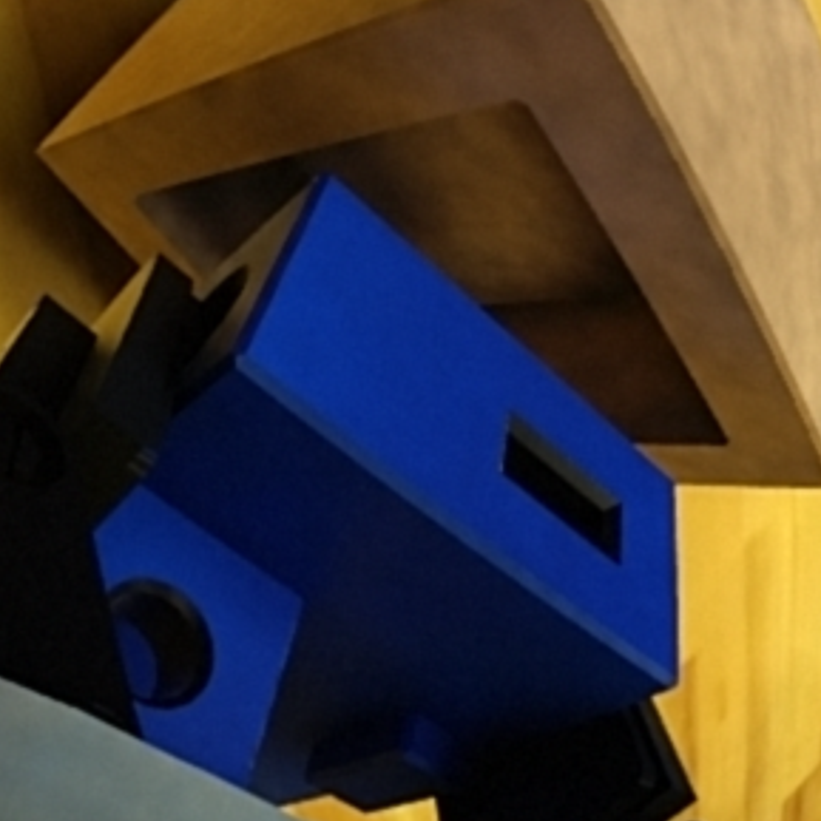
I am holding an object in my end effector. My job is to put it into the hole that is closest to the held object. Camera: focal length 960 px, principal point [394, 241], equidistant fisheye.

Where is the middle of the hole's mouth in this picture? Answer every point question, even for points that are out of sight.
[409, 315]
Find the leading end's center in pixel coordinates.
[315, 475]
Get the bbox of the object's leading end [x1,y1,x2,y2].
[21, 164, 679, 656]
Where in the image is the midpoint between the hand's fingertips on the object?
[321, 504]
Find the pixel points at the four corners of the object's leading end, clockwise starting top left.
[21, 454], [326, 164], [679, 480], [311, 656]
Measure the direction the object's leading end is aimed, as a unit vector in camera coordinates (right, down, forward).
[0.18, -0.54, 0.82]
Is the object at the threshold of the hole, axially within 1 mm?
no
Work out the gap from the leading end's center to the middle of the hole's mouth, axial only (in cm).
3.0 cm
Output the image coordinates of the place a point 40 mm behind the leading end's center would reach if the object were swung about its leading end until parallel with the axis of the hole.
[172, 724]
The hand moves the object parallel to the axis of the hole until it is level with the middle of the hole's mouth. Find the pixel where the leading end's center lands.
[405, 316]
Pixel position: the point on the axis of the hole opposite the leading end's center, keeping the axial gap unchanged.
[319, 475]
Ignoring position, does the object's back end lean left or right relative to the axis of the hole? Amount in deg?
right, 8°
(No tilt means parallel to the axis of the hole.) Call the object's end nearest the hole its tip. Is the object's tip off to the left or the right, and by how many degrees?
The left, 8°
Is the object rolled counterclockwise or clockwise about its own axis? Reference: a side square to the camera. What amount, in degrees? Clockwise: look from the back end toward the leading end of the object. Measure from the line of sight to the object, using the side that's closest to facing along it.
clockwise, 28°
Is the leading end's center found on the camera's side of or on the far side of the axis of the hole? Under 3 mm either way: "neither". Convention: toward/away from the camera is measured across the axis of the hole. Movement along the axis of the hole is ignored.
neither
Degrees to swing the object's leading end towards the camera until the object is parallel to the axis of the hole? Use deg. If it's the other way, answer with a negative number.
+22
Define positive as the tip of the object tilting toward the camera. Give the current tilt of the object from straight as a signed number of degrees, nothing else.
-22
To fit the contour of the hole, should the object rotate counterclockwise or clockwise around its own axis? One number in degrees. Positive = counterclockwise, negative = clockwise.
-16
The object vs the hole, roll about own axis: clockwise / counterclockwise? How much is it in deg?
counterclockwise, 16°
